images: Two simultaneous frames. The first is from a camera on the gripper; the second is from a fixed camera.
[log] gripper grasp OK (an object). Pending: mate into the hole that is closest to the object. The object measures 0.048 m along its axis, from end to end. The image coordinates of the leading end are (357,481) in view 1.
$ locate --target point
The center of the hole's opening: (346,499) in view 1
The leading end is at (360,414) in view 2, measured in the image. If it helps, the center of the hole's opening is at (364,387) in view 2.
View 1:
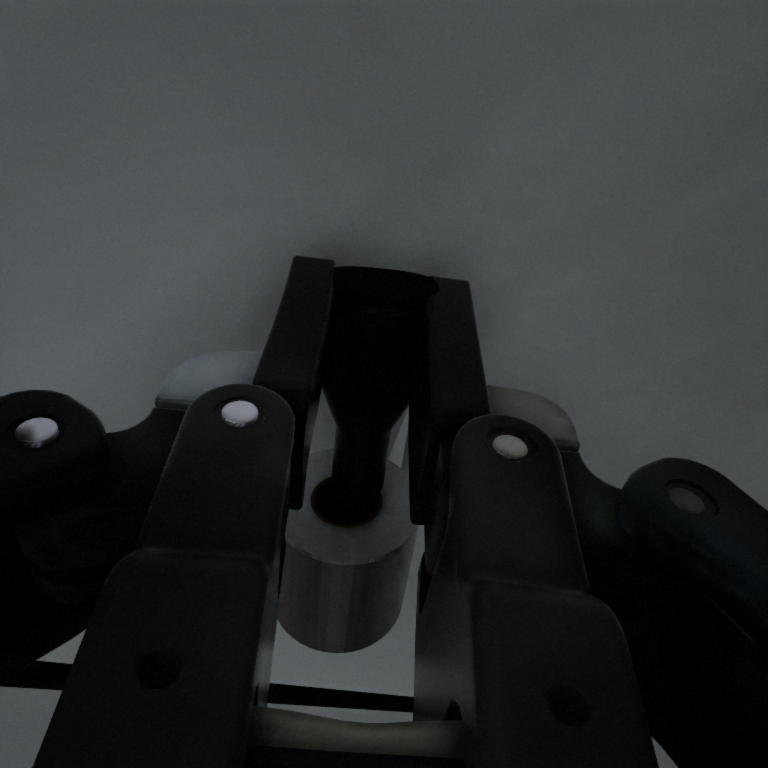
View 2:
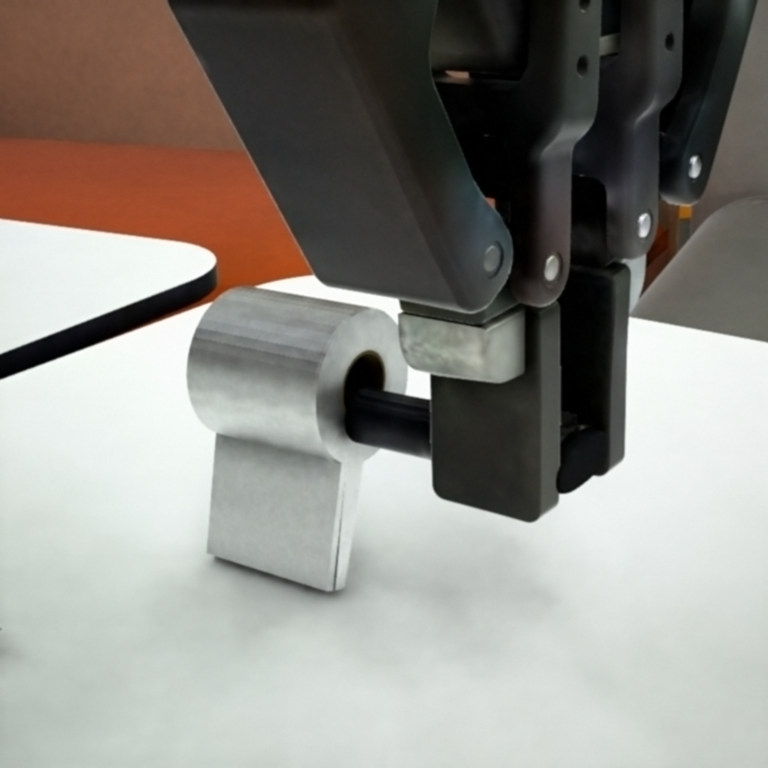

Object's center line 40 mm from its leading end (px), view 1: (377,318)
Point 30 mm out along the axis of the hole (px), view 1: (358,381)
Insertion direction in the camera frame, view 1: [-0.10, 0.78, 0.61]
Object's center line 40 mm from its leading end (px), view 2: (546,455)
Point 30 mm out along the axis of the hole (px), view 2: (501,416)
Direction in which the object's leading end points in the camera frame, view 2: [-0.81, -0.16, 0.56]
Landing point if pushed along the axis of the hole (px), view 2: (359,414)
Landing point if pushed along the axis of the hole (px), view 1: (357,482)

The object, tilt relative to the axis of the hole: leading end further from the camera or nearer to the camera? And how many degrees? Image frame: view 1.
Further, 0.6 degrees

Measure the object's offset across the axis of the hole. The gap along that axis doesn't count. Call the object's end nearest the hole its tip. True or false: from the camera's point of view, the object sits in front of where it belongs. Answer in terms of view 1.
False

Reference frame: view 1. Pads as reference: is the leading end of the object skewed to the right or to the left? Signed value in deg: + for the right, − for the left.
1.2
